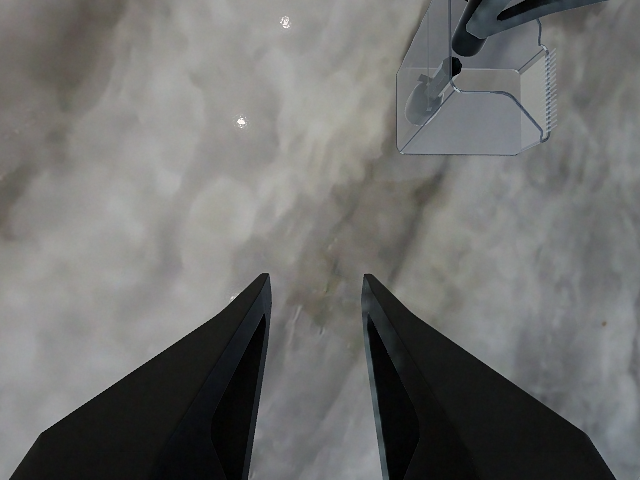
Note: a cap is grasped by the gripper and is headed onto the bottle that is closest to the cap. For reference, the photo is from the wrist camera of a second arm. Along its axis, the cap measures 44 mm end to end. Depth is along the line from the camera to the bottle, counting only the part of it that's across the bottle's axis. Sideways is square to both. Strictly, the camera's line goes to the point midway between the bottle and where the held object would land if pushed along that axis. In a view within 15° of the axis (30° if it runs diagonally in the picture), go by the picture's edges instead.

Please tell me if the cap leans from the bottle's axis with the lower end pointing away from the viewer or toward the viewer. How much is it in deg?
4° toward
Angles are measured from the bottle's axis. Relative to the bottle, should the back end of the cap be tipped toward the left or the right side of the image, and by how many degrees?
Toward the right side, 10 degrees
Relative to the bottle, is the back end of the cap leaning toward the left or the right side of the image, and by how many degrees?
Toward the left side, 10 degrees
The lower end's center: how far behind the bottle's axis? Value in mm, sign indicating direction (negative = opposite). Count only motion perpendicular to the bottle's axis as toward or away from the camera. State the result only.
-5.9
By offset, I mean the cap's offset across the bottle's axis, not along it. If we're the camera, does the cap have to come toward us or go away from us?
away from us
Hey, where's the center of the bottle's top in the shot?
(451, 66)
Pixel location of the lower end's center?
(466, 43)
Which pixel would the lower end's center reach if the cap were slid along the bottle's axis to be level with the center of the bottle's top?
(445, 71)
